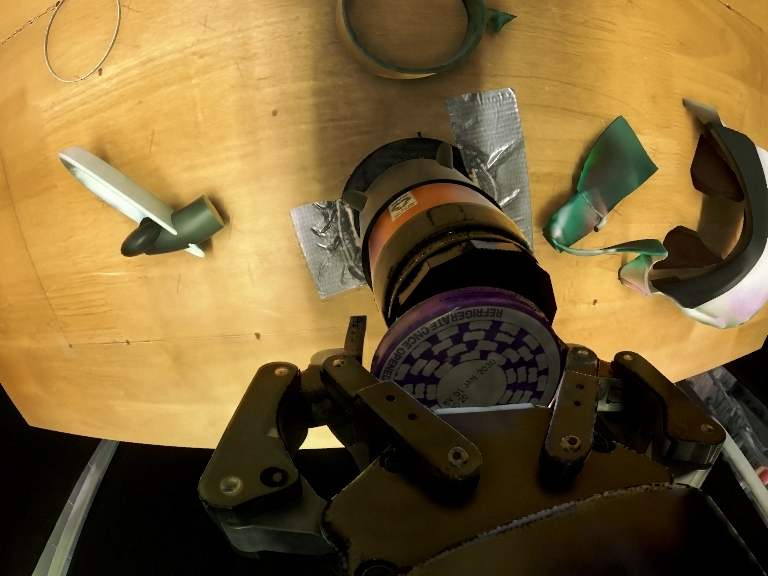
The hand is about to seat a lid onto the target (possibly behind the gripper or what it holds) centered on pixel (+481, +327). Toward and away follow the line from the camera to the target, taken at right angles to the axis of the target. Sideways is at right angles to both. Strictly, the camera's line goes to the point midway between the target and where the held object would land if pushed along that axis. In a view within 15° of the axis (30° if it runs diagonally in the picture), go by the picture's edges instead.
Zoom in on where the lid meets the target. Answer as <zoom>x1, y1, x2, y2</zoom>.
<zoom>300, 150, 670, 520</zoom>
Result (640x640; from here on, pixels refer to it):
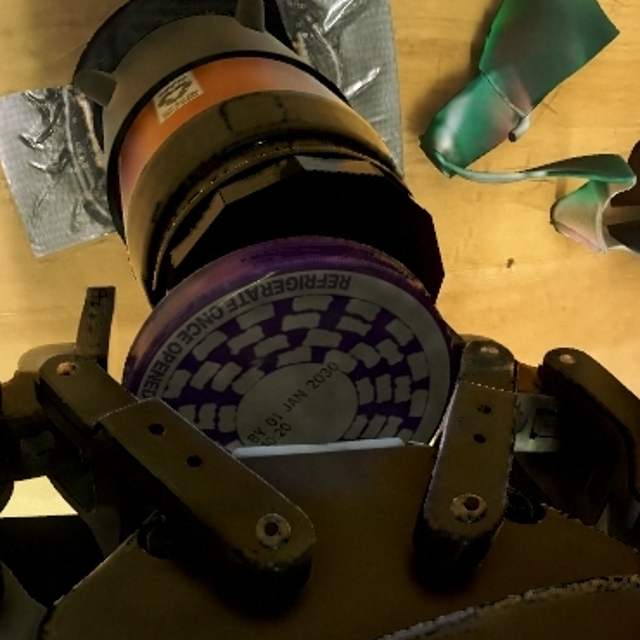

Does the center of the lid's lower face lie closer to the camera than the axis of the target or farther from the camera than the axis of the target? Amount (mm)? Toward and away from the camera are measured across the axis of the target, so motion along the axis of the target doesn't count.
farther, 10 mm

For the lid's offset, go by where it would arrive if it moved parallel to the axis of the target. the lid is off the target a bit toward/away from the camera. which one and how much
away, 10 mm

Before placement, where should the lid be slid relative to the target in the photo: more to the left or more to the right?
It should be slid more to the right.

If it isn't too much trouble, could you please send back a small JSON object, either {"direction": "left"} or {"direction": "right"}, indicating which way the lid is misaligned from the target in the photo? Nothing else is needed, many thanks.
{"direction": "left"}

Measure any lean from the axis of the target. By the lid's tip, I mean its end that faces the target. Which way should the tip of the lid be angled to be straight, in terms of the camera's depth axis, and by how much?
Toward the camera, 6°

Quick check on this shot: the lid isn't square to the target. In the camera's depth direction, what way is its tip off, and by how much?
Away from the camera, 6°
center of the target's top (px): (313, 306)
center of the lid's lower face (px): (288, 389)
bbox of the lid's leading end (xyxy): [121, 235, 441, 503]
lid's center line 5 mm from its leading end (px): (294, 404)
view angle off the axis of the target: 39°
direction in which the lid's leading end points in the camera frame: [-0.02, -0.39, 0.92]
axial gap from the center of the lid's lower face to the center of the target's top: 9 mm
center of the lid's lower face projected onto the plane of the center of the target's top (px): (278, 361)
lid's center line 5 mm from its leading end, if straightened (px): (295, 405)
